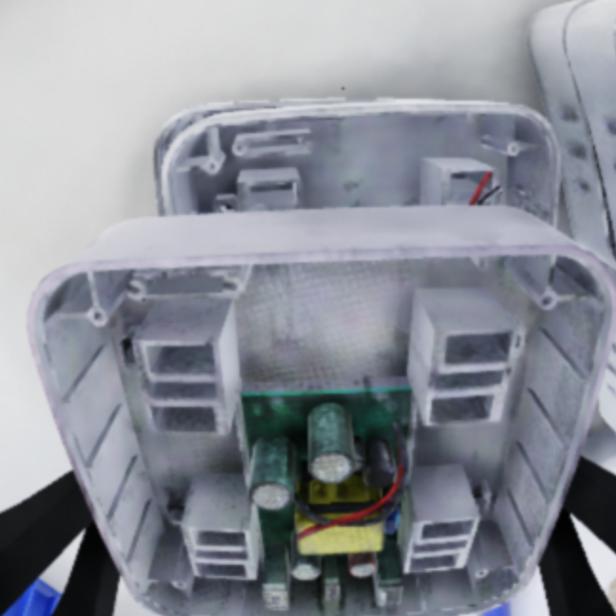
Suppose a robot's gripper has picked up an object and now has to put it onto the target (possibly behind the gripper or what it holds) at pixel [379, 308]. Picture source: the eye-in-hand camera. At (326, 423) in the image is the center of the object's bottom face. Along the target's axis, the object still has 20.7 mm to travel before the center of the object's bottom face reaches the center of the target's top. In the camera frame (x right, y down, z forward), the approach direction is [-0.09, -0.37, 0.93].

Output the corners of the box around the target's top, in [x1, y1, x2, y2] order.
[151, 104, 565, 473]

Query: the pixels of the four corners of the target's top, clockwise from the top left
(151, 122), (565, 104), (527, 431), (214, 473)

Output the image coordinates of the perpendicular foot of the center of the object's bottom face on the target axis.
(400, 350)

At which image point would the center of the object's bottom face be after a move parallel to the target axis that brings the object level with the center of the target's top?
(316, 372)

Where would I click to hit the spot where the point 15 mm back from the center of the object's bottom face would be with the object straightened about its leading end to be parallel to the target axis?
(335, 470)

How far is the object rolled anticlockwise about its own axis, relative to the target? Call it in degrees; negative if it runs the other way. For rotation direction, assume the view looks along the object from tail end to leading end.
-1

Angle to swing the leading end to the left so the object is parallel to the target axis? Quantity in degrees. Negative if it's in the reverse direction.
5

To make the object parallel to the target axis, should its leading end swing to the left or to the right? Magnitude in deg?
5 degrees left

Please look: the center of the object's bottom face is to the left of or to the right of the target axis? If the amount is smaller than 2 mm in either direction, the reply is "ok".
Left

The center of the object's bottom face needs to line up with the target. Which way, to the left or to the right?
Right

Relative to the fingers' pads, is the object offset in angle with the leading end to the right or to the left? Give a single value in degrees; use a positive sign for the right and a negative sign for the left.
0

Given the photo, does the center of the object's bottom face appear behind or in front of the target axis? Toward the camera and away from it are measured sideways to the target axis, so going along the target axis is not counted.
Behind
